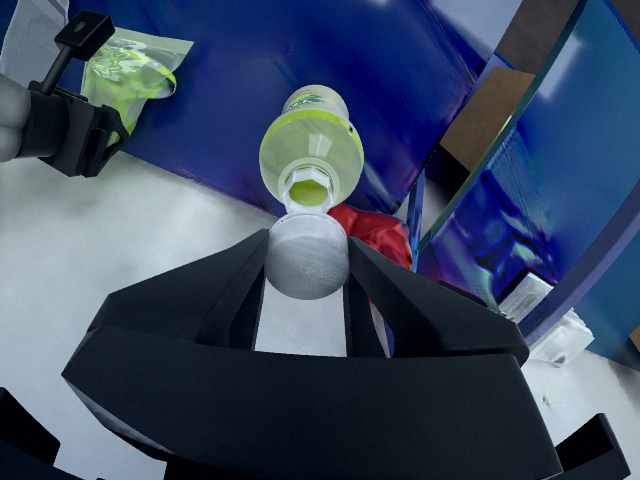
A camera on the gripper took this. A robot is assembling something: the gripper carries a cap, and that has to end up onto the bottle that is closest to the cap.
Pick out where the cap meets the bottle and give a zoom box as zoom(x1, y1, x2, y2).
zoom(220, 150, 370, 300)
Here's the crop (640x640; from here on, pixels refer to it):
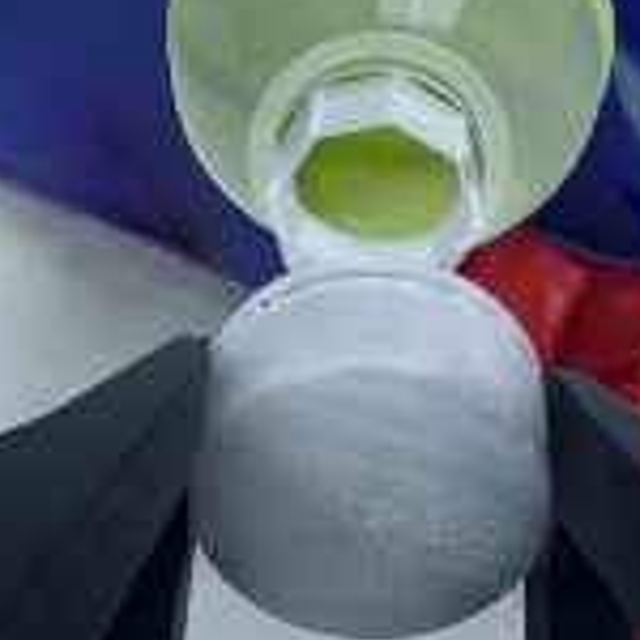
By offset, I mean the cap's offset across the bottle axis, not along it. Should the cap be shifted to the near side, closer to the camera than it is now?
Yes
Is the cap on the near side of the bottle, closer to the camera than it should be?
No
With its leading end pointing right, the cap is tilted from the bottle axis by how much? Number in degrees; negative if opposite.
0.3
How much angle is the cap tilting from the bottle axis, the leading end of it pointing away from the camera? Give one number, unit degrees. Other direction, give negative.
-0.6
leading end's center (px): [373, 403]
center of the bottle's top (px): [375, 212]
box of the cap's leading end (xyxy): [205, 255, 542, 532]
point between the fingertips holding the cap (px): [373, 414]
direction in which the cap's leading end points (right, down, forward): [0.00, -0.56, 0.83]
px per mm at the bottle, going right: 9.0
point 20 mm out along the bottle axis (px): [371, 303]
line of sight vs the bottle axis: 26.7 degrees
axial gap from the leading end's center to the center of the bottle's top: 34 mm
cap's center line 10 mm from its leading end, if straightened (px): [371, 470]
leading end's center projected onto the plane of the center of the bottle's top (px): [380, 230]
